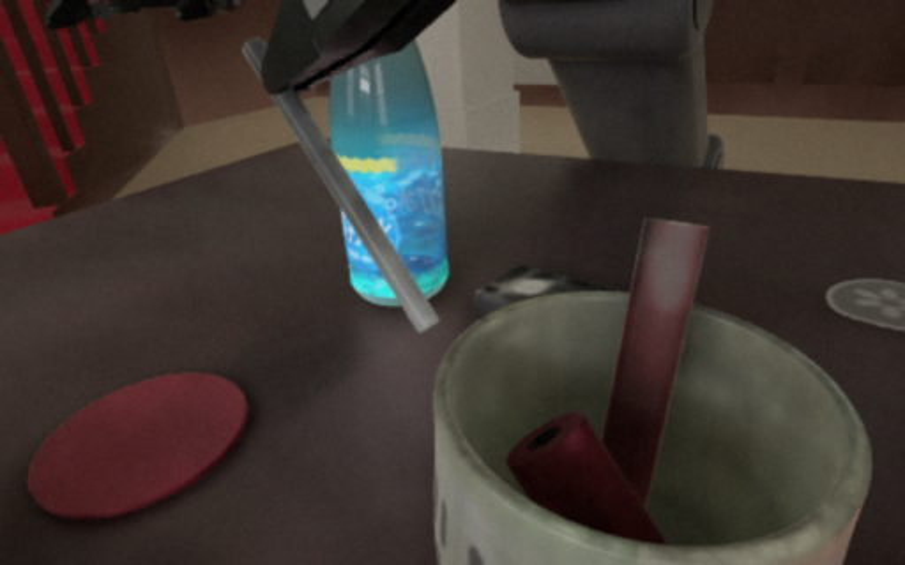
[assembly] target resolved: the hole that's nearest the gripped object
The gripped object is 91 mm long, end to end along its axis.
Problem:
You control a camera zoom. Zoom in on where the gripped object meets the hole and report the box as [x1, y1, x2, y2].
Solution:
[270, 215, 620, 565]
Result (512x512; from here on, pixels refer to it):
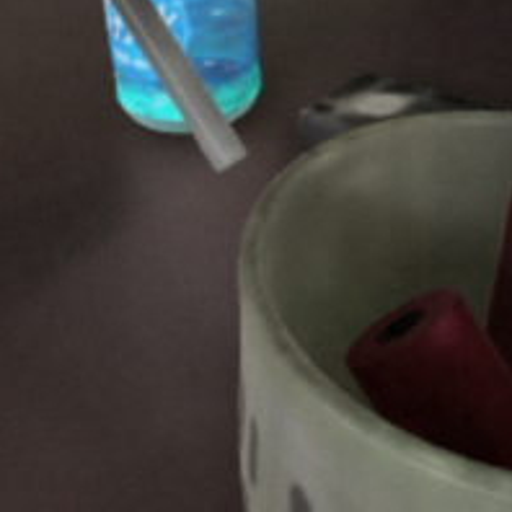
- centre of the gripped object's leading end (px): (233, 164)
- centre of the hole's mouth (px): (400, 326)
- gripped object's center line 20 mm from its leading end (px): (174, 70)
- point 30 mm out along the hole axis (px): (308, 183)
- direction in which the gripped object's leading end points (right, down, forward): [0.53, 0.84, -0.06]
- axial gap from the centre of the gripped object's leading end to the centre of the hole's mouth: 40 mm
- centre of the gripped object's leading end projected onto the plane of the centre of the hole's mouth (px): (355, 356)
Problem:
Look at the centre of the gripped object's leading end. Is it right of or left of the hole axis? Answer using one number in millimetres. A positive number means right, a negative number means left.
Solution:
-10
